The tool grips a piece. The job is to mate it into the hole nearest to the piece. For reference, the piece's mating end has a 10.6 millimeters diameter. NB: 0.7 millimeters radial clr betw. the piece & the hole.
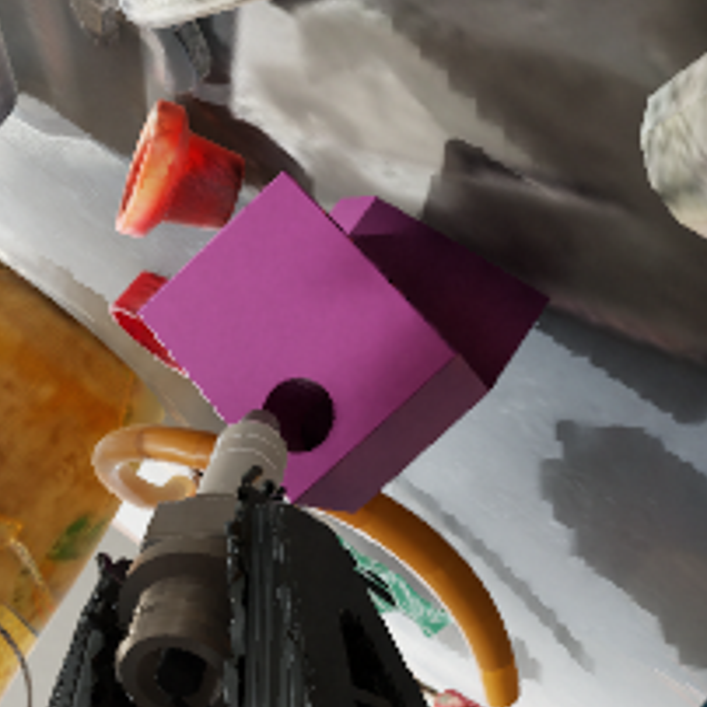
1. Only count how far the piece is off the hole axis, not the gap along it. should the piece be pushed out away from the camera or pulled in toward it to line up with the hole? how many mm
pulled in toward the camera, 1 mm
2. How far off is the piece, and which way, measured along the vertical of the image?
3 mm toward the bottom
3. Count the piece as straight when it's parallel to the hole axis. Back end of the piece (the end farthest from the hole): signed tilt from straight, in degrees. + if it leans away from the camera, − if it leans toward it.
-22°
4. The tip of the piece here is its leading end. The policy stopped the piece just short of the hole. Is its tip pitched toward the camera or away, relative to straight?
Its tip is pitched away from the camera.
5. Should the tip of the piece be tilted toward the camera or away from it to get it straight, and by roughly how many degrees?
Toward the camera, 22°
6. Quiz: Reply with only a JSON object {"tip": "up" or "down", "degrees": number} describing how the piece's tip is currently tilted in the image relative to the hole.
{"tip": "up", "degrees": 29}
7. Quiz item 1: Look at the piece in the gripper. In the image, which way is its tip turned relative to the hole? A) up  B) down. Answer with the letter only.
A
